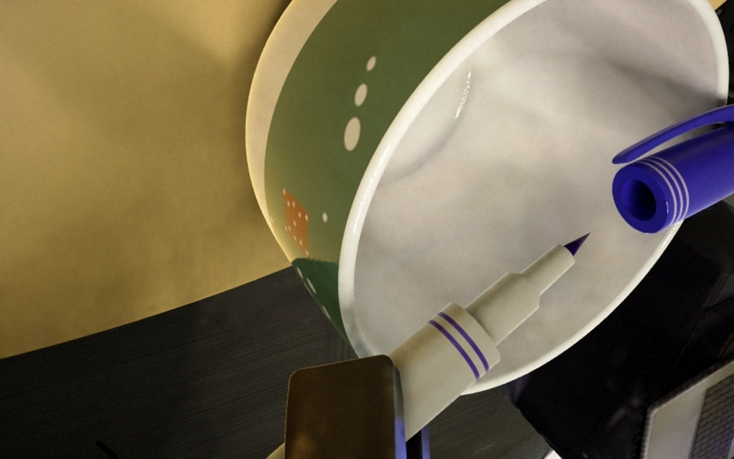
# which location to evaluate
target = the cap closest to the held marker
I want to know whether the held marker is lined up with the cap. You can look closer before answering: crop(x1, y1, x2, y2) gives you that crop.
crop(374, 0, 734, 360)
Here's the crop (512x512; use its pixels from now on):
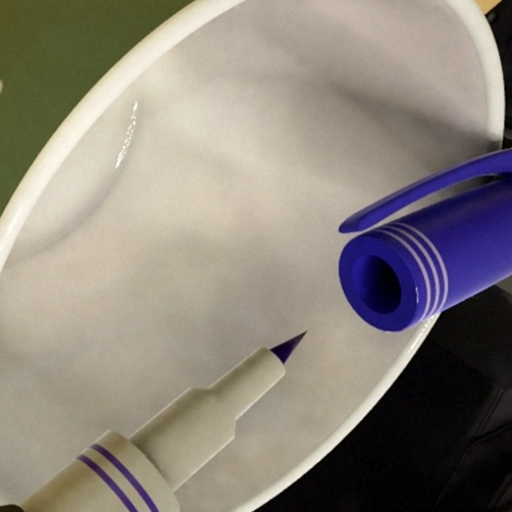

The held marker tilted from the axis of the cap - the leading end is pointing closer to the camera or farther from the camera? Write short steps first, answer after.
If it were straight, the held marker would be seen about 55° from end-on
It's seen about 65° from end-on
Its rear end leans 65 - 55 = 10° farther from the camera, so its leading end points closer to the camera
Final answer: closer

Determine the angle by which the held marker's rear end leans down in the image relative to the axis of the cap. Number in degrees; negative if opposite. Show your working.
Leading end at (308, 330)
30 mm back along its center line: (167, 450)
If it were straight, that would be at (150, 404)
The difference has a component of 50.3 px down in the image
At about 6.82 px/mm, that's 50.3 / 6.82 = 7.4 mm
Its rear end leans asin(7.4 / 30) = 14° that way, so its leading end points up in the image
Final answer: 14

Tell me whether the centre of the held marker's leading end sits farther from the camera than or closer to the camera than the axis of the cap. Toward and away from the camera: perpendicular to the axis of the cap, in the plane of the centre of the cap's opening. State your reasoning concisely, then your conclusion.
Leading end at (308, 330), cap at (376, 284)
Gap along the axis ≈ 22.7 mm
Pushed straight in, it lands at (415, 280)
Its miss has a component of 36.4 px closer to the camera
Scale that way ≈ 4.13 px/mm
Offset = 36.4 / 4.13 = 8.8 mm
Final answer: closer

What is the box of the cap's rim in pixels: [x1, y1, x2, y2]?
[352, 254, 401, 314]

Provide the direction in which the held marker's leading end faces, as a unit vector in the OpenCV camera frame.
[0.77, -0.60, 0.19]

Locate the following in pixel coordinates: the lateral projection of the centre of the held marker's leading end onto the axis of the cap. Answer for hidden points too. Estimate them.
(273, 331)
